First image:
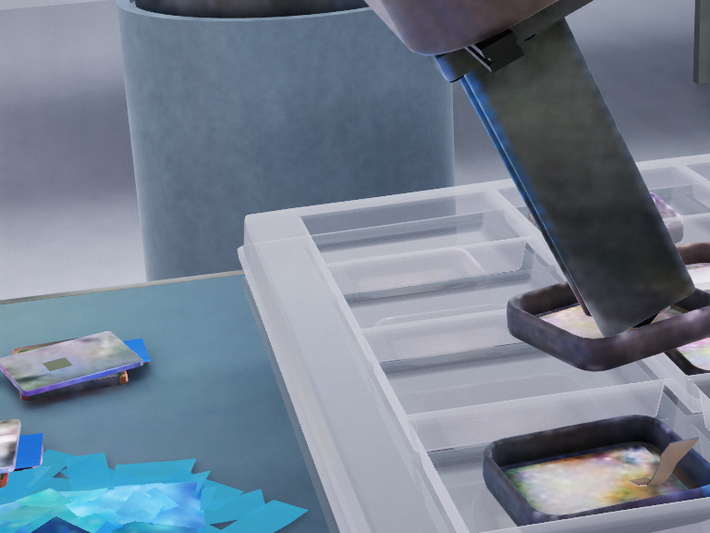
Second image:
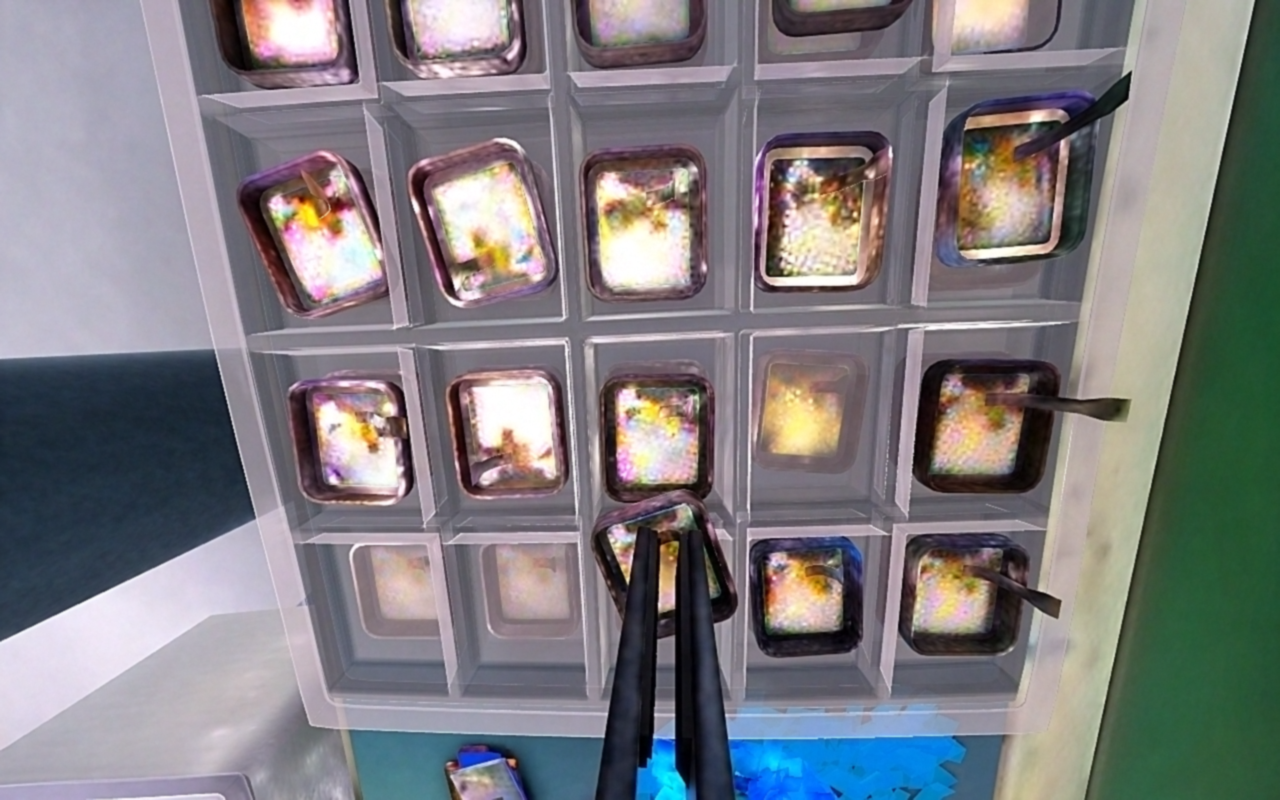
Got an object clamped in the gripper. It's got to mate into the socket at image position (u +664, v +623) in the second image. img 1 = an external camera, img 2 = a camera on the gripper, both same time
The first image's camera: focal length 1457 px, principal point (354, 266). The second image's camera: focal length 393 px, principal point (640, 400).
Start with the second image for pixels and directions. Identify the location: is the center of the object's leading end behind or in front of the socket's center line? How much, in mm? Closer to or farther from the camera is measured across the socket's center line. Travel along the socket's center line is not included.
in front, 27.9 mm

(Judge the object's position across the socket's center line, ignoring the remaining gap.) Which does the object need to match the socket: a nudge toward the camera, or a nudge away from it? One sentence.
It needs a nudge away from the camera.

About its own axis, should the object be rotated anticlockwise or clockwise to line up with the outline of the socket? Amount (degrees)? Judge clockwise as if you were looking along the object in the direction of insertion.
clockwise, 19°
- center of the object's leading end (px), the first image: (612, 333)
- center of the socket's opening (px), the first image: (509, 355)
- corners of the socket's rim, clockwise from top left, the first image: (364, 335), (597, 305), (668, 377), (406, 414)
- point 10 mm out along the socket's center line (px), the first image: (508, 319)
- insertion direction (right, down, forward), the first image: [0.06, 0.94, 0.35]
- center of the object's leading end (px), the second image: (664, 557)
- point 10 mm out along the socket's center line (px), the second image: (665, 644)
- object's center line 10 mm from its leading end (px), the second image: (664, 575)
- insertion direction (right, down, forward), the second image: [0.04, -0.18, 0.98]
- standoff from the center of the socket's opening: 2.4 mm
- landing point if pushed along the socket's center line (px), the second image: (664, 553)
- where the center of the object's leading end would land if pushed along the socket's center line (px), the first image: (612, 341)
